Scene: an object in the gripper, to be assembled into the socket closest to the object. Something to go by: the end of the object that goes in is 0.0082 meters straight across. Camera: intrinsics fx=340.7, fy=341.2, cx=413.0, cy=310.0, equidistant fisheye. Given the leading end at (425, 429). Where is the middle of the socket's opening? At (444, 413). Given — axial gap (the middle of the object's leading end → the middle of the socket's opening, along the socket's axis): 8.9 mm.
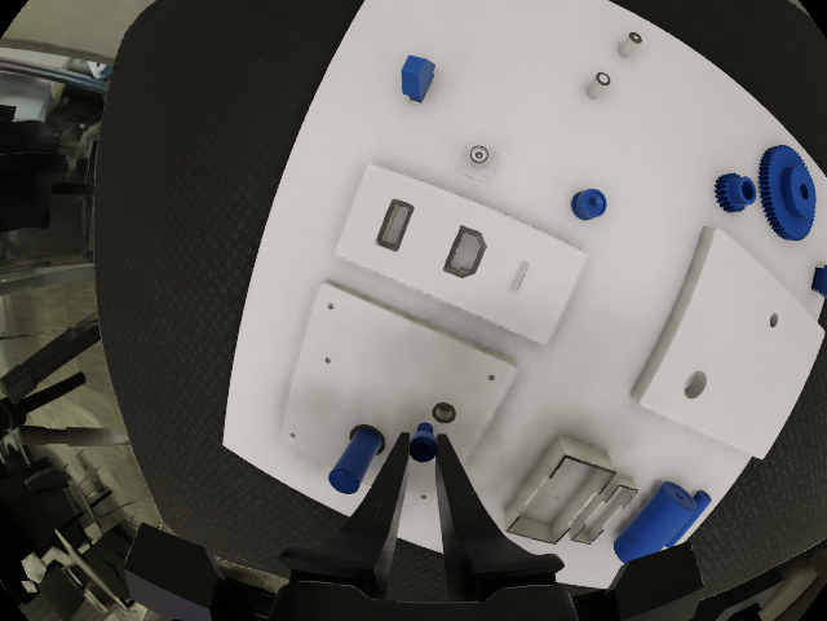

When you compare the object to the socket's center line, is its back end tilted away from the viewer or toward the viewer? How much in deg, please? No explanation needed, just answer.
Toward, 13°

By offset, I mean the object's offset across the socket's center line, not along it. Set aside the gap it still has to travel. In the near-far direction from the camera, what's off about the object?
It's too far from the camera.

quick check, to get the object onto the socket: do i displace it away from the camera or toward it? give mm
toward the camera, 7.1 mm

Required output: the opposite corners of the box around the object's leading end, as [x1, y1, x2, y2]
[417, 421, 433, 436]

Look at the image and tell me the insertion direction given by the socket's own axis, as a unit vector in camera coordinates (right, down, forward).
[0.17, -0.19, 0.97]

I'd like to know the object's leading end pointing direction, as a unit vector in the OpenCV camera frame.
[0.07, 0.02, 1.00]

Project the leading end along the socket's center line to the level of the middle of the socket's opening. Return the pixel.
(427, 421)

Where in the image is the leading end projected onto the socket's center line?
(442, 421)
